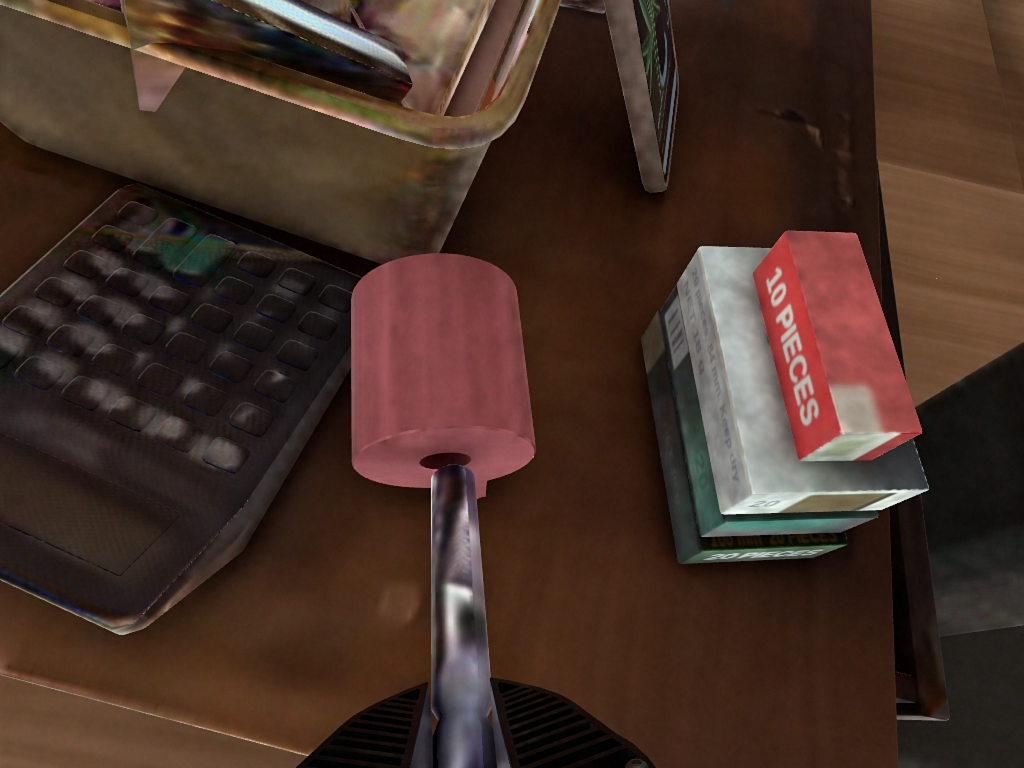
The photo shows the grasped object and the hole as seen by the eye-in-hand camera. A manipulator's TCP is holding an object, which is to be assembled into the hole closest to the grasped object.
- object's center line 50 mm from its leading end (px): (459,631)
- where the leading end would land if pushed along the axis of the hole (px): (451,458)
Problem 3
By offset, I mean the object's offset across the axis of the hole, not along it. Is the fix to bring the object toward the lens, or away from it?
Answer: Away from the lens, 2 mm.
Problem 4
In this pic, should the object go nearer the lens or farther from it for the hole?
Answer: Farther
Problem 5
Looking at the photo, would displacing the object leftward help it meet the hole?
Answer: Yes
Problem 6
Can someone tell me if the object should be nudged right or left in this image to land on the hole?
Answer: It should be nudged left.
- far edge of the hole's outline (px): (446,469)
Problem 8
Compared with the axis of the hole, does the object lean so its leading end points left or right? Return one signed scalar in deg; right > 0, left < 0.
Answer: +1
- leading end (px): (452,472)
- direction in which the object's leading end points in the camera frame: [-0.09, -0.69, 0.71]
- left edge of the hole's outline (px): (419,463)
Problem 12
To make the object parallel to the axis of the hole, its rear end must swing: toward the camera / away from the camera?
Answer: away
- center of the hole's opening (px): (445,461)
